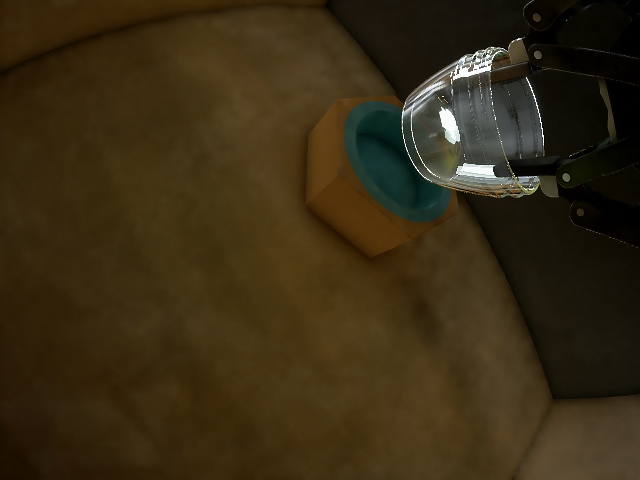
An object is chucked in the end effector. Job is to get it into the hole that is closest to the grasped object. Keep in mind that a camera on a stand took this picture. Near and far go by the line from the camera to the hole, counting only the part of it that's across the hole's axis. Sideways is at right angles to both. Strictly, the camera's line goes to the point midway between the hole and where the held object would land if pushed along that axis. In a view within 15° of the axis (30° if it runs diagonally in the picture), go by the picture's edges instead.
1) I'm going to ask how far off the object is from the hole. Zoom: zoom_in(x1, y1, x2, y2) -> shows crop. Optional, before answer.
zoom_in(250, 0, 530, 280)
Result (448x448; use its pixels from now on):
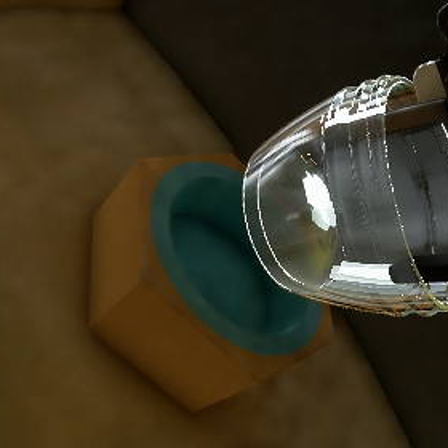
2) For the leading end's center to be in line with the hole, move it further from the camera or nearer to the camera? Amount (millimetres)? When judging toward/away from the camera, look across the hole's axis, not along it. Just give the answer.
1.9 mm nearer
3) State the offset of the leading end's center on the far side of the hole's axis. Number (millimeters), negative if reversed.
1.9
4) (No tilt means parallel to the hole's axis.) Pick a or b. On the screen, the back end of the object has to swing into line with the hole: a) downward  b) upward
b
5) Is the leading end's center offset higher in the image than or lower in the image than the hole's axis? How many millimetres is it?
0.1 mm higher
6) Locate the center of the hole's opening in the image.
x=245, y=251
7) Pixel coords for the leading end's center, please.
x=291, y=217
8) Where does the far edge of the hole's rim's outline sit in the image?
x=284, y=222
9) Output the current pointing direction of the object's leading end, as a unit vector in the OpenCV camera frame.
[-0.56, -0.06, 0.83]
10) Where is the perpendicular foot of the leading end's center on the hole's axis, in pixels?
x=289, y=218
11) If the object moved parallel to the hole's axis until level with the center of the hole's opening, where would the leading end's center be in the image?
x=247, y=249
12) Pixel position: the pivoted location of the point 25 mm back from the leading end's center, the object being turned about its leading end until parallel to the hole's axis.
x=333, y=185
